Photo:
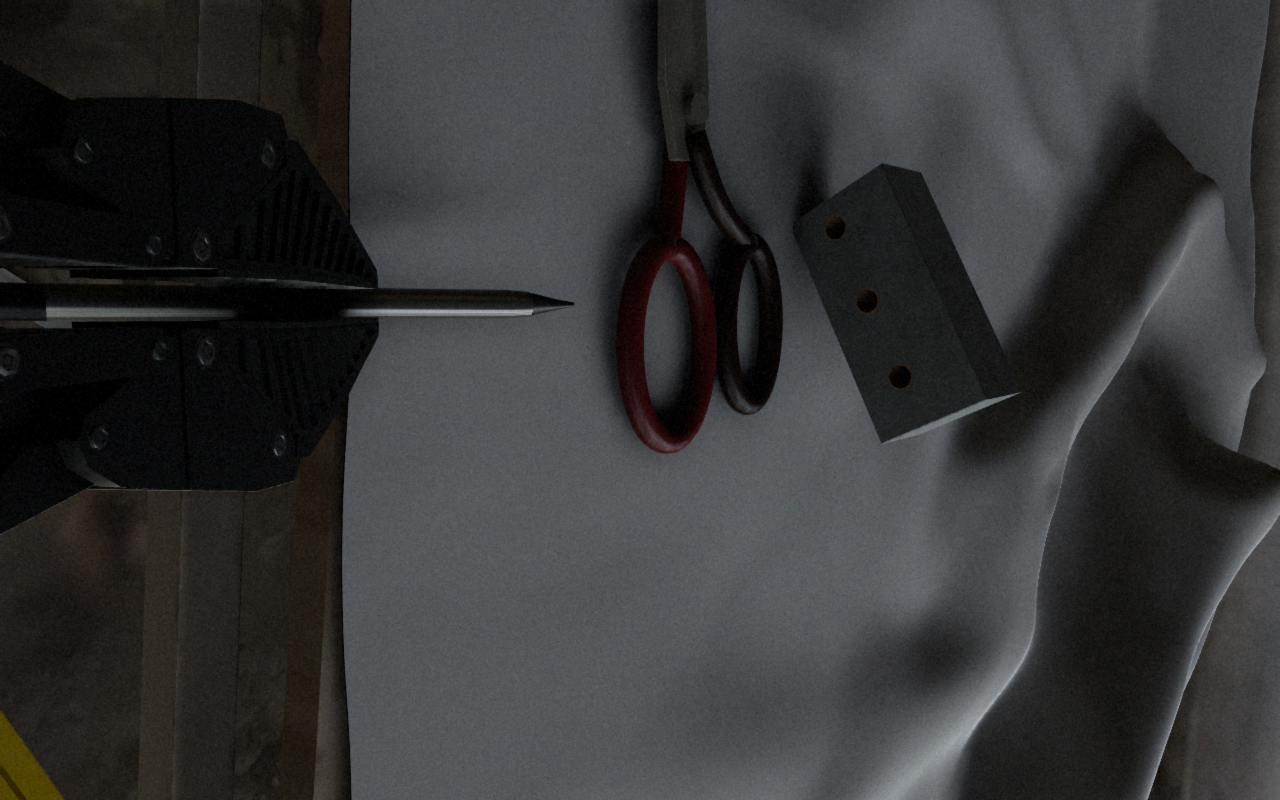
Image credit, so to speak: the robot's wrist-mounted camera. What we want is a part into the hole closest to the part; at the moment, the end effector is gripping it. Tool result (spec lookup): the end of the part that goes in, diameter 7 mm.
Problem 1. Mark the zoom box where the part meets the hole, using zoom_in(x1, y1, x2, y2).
zoom_in(460, 30, 1060, 630)
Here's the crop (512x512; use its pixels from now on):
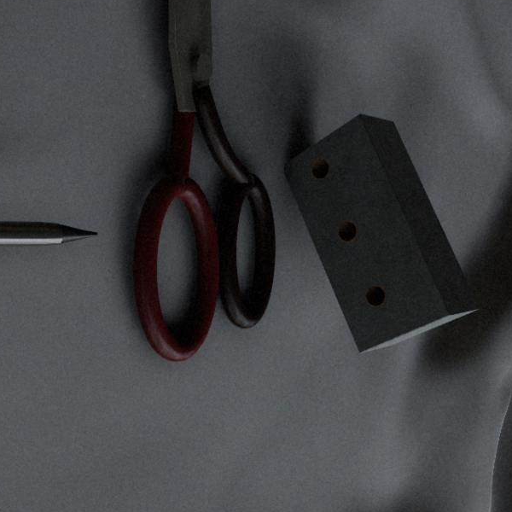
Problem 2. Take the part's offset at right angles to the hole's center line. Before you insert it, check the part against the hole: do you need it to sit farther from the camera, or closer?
Closer
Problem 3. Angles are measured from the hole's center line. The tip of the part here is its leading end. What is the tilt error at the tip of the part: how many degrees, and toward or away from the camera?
13° toward the camera
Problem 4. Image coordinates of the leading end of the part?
(97, 234)
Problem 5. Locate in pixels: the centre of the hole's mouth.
(347, 231)
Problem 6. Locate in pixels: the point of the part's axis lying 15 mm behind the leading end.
(54, 234)
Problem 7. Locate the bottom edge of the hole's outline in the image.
(347, 241)
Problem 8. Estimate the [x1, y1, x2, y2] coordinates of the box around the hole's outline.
[338, 221, 356, 241]
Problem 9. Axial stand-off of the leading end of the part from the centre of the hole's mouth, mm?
156.7 mm
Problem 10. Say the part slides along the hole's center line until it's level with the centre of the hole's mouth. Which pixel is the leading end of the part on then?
(340, 231)
